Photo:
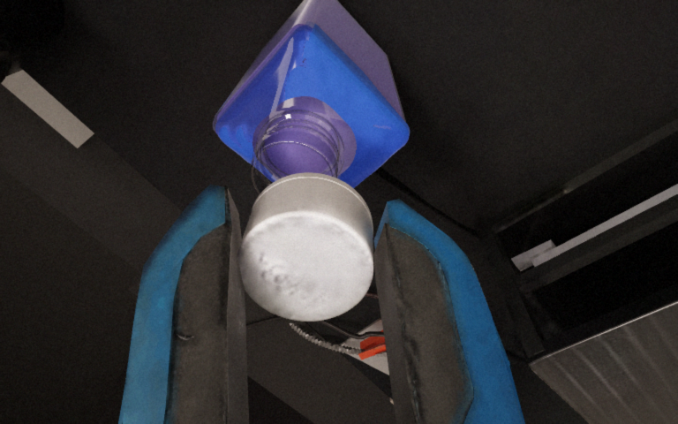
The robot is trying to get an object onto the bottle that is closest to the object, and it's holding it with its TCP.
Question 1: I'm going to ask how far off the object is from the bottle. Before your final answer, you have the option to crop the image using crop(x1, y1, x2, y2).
crop(190, 90, 430, 330)
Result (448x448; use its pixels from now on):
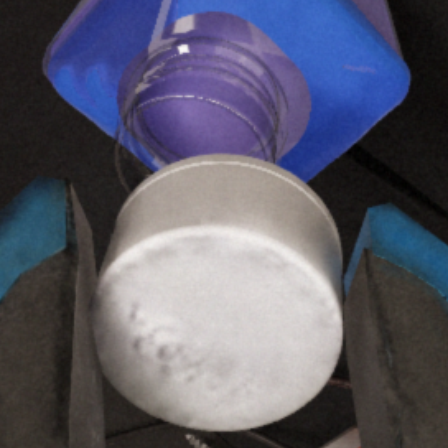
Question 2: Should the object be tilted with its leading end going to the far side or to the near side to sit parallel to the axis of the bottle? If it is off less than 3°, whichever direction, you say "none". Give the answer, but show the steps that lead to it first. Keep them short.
If it were straight, the object would be seen about 38° from end-on
It's seen about 32° from end-on
Its back end leans 38 - 32 = 6° to the near side, so its leading end points to the far side
So: near side
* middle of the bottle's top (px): x=192, y=167
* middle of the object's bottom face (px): x=226, y=258
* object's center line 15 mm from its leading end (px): x=218, y=307
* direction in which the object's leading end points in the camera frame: [0.02, -0.49, 0.87]
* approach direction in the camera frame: [0.02, -0.58, 0.82]
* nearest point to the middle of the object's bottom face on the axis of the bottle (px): x=173, y=250
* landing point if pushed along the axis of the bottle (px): x=237, y=173
